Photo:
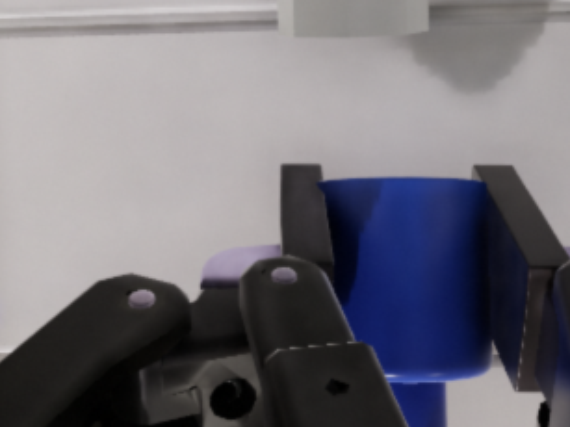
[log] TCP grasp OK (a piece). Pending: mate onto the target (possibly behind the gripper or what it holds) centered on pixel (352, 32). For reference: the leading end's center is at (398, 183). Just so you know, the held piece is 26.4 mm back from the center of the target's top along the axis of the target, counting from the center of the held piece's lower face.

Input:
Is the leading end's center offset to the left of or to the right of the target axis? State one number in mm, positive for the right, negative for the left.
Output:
+7.2

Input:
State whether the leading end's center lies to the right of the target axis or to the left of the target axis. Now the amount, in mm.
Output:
Right, 7.2 mm

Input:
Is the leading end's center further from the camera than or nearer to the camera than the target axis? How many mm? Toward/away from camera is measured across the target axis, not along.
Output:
Can't tell exactly from this view: somewhere between 13.0 mm nearer and 8.0 mm further. A closer look or another angle would help.

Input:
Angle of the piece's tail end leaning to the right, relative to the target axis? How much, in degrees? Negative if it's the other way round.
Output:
0

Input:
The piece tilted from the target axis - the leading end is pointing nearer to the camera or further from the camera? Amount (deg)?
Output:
Further, 16°

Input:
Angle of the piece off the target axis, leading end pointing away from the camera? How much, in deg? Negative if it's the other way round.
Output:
+16

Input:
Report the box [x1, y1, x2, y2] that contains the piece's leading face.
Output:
[312, 176, 486, 188]

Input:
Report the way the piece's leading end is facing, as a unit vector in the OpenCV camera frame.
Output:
[0.00, -0.98, 0.19]

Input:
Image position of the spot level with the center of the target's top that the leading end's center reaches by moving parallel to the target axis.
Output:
(395, 30)
